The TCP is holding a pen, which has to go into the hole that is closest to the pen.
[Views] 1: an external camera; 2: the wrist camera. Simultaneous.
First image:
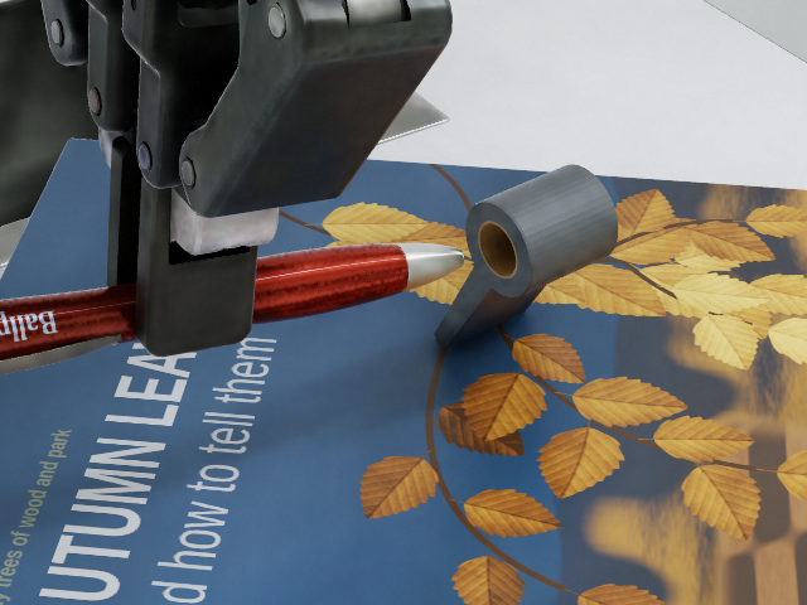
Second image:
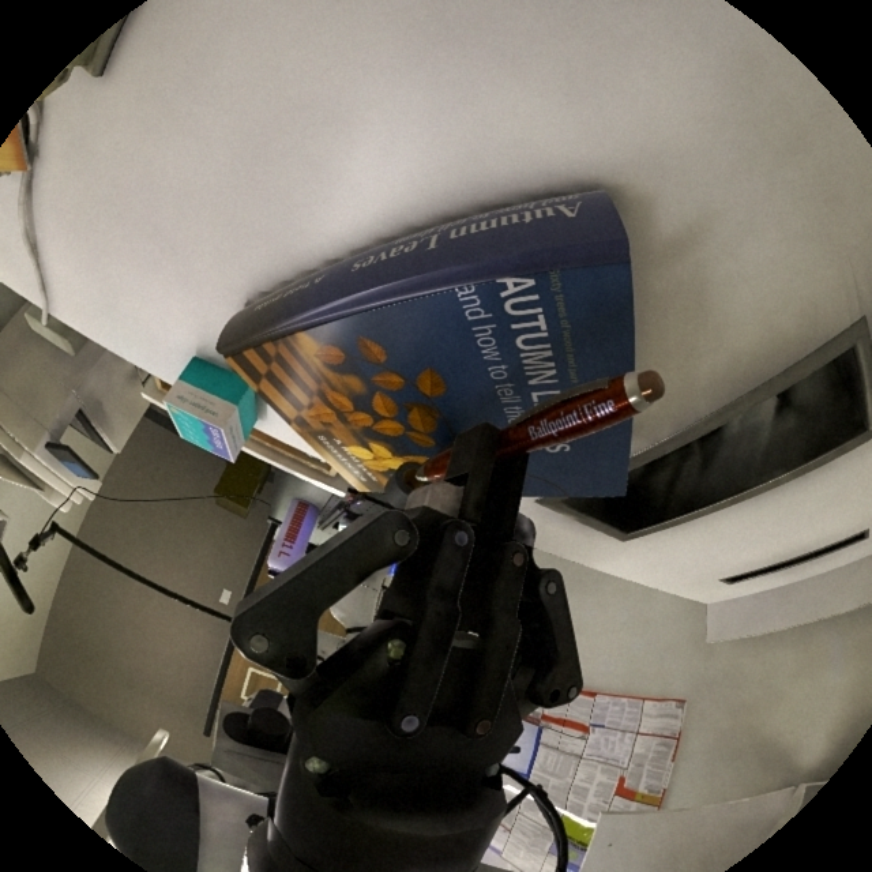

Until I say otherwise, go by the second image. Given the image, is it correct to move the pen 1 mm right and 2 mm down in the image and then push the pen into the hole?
No. That move goes the wrong way. Swing the pen's back end 7° left and 10° up in the image, pivoting on its leading end. Shift the pen 1 mm right and 2 mm up in the image. Then slide it straight in.

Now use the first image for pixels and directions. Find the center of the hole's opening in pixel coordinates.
(497, 250)

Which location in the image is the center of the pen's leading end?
(460, 257)

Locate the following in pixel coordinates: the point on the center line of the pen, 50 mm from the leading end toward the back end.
(242, 294)

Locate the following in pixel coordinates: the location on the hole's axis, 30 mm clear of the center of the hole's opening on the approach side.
(384, 299)

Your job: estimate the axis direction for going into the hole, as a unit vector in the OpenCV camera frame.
[0.79, -0.35, 0.50]

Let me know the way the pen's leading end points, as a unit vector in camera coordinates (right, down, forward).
[0.87, -0.16, 0.47]

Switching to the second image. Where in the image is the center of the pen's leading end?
(418, 476)

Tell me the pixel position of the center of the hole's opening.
(414, 478)

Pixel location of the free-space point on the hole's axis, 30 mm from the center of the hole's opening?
(434, 457)

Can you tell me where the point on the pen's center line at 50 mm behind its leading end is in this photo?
(471, 456)

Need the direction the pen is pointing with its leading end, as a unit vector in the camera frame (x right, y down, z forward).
[-0.48, 0.26, 0.84]

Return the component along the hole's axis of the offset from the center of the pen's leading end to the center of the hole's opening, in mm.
10 mm

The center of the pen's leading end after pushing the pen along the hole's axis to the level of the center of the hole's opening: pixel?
(412, 482)

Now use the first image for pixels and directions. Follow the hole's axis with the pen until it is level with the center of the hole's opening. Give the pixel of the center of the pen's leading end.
(499, 240)

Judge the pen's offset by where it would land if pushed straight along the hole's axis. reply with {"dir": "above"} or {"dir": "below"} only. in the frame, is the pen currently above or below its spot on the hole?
{"dir": "above"}

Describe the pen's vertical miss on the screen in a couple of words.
Too far up
